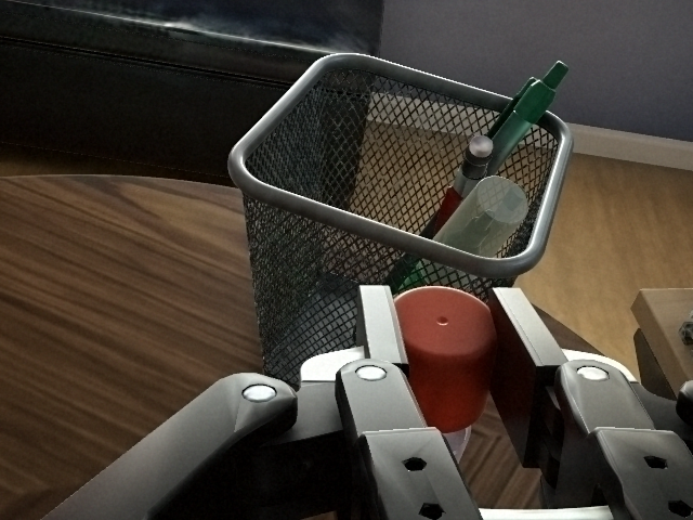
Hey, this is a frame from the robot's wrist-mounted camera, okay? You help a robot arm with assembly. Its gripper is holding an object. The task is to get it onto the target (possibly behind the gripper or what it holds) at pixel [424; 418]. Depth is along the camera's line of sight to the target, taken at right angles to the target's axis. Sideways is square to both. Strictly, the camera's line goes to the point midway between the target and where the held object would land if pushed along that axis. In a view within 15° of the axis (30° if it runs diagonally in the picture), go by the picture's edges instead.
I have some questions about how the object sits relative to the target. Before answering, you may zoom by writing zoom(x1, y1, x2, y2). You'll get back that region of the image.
zoom(280, 280, 520, 520)
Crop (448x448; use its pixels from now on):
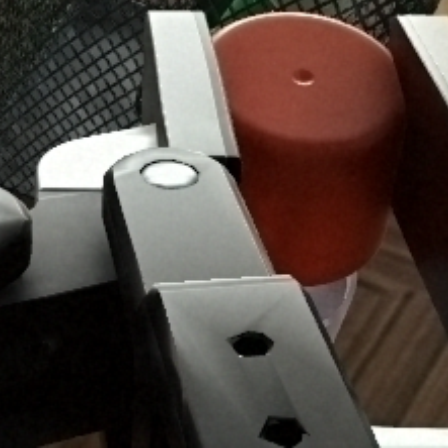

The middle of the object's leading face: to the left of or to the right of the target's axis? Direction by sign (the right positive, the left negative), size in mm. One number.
-0.8

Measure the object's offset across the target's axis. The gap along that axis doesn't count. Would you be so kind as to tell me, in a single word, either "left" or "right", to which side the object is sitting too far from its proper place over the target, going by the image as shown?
left

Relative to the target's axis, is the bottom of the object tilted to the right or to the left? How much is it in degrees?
Right, 7°

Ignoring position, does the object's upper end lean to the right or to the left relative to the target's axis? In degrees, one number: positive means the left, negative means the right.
7

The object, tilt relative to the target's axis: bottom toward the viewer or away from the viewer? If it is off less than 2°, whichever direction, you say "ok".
Toward
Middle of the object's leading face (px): [280, 206]
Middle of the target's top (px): [269, 258]
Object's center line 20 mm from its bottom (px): [301, 86]
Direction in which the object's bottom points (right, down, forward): [-0.05, 0.80, 0.60]
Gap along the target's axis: 10.8 mm
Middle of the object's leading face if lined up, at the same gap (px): [287, 207]
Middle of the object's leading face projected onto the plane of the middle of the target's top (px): [262, 257]
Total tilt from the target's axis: 8°
